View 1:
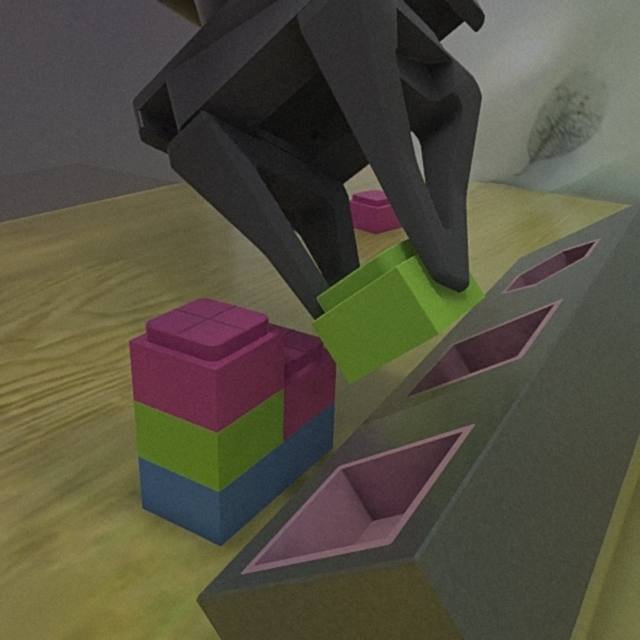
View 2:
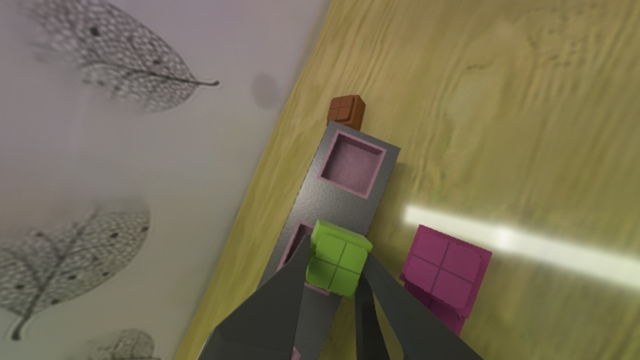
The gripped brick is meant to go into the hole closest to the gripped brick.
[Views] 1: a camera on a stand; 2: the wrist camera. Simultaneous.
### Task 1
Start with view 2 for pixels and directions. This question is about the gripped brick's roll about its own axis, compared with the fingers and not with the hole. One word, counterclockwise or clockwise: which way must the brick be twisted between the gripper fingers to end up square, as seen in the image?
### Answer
counterclockwise
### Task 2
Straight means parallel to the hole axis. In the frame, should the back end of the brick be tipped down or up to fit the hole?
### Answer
up
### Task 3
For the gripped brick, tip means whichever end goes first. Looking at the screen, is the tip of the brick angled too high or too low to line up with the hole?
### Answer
Too high
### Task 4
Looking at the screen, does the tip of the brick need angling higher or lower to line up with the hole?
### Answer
Lower
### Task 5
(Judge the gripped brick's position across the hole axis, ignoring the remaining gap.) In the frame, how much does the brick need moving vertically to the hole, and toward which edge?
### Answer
7.0 mm, toward the bottom edge
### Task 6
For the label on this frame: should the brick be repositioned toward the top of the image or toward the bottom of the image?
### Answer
Bottom
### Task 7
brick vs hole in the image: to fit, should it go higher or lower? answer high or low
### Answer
low
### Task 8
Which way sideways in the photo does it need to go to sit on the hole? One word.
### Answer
left
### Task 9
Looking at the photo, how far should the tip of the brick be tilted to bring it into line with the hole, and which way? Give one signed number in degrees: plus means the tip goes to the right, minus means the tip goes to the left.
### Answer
3°
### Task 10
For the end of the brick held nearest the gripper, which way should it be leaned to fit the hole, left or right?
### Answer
left
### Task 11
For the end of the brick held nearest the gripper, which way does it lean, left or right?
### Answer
right
